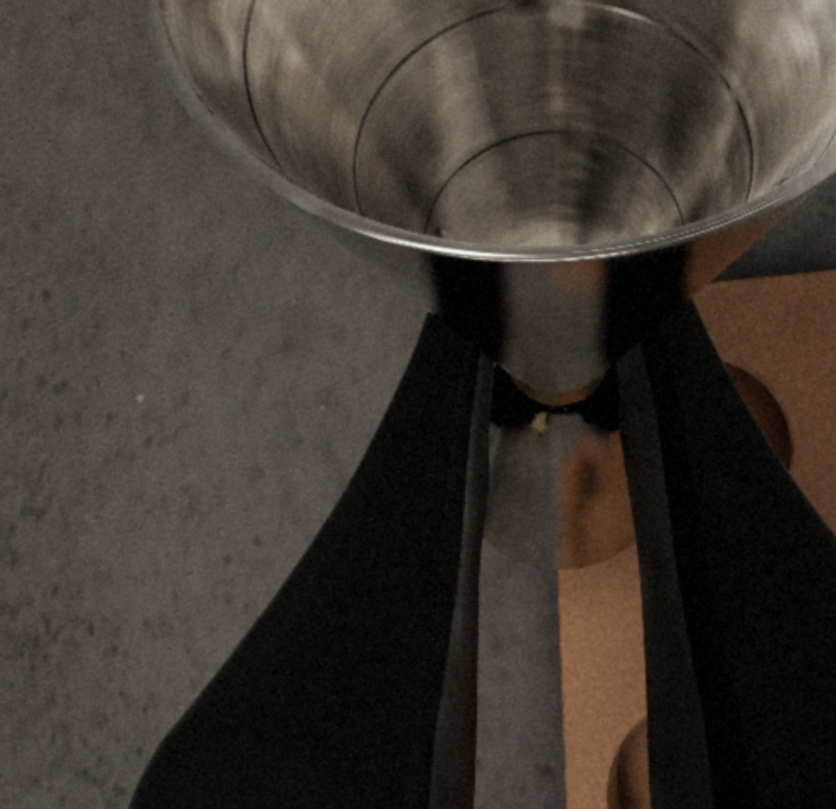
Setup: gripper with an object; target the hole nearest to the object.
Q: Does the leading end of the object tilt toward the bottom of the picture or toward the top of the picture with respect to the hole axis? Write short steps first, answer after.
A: Leading end at (560, 460)
50 mm back along its center line: (557, 353)
If it were straight, that would be at (469, 444)
The difference has a component of 90.0 px toward the top of the picture
At about 7.53 px/mm, that's 90.0 / 7.53 = 12.0 mm
Its rear end leans asin(12.0 / 50) = 14° that way, so its leading end points toward the bottom of the picture
Final answer: down

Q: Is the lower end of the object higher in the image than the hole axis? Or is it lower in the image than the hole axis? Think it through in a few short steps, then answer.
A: Leading end at (560, 460), hole at (689, 446)
Gap along the axis ≈ 33.9 mm
Pushed straight in, it lands at (595, 467)
Its miss has a component of 19.5 px toward the bottom of the picture
Scale that way ≈ 4.36 px/mm
Offset = 19.5 / 4.36 = 4.5 mm
Final answer: lower

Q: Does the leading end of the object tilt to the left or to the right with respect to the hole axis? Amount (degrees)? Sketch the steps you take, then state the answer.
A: Leading end at (560, 460)
50 mm back along its center line: (557, 353)
If it were straight, that would be at (469, 444)
The difference has a component of 81.1 px to the right
At about 7.26 px/mm, that's 81.1 / 7.26 = 11.2 mm
Its rear end leans asin(11.2 / 50) = 13° that way, so its leading end points to the left
Final answer: 13° left

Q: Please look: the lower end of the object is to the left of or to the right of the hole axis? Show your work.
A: Leading end at (560, 460), hole at (689, 446)
Gap along the axis ≈ 33.9 mm
Pushed straight in, it lands at (595, 467)
Its miss has a component of 94.2 px to the left
Scale that way ≈ 4.35 px/mm
Offset = 94.2 / 4.35 = 21.7 mm
Final answer: left

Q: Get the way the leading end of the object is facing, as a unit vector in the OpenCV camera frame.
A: [0.03, 0.35, 0.94]
